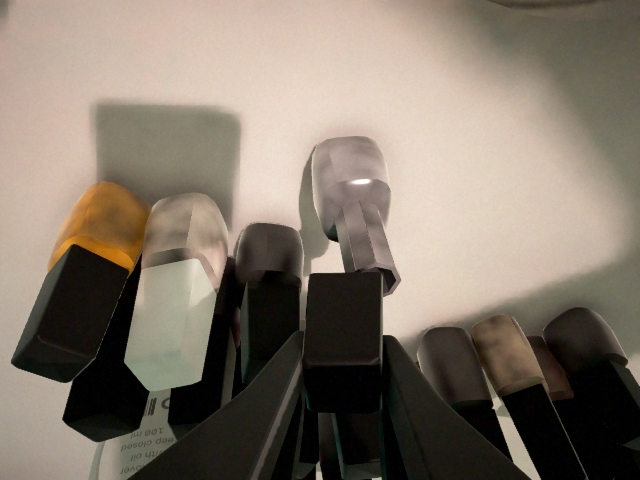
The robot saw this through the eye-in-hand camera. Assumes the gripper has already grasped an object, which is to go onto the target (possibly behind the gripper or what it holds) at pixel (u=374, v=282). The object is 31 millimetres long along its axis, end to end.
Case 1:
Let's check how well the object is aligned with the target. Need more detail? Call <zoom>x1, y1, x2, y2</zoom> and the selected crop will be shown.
<zoom>210, 190, 490, 470</zoom>
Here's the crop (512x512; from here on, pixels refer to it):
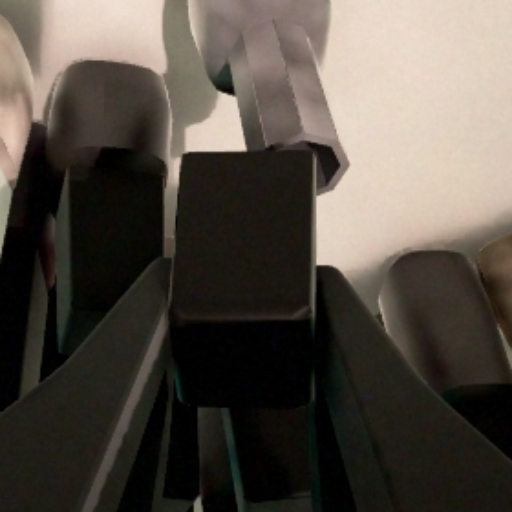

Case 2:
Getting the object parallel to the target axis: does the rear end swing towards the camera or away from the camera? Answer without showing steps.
Away

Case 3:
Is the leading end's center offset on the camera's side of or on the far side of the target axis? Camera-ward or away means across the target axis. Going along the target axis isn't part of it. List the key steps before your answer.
Leading end at [250, 206], target at [300, 169]
Gap along the axis ≈ 4.1 mm
Pushed straight on, it lands at [246, 186]
Its miss has a component of 5.4 px away from the camera
Scale that way ≈ 4.46 px/mm
Offset = 5.4 / 4.46 = 1.2 mm
Answer: Far side

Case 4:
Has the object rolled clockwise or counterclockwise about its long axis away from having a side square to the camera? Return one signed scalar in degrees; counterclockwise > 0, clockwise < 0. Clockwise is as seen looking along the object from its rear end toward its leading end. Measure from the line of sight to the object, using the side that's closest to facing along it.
5

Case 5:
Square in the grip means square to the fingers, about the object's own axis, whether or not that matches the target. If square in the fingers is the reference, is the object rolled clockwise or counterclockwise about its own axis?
Counterclockwise

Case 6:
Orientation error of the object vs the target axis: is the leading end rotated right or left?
Right

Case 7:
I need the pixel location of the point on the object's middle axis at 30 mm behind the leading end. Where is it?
[242, 358]

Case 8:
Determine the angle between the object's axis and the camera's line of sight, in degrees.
36°

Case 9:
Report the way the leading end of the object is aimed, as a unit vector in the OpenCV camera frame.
[0.08, -0.47, 0.88]

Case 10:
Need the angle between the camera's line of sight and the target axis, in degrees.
48°

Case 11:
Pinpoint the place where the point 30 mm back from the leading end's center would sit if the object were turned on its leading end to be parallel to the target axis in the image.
[284, 391]

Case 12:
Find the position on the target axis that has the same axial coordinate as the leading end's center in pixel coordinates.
[305, 189]
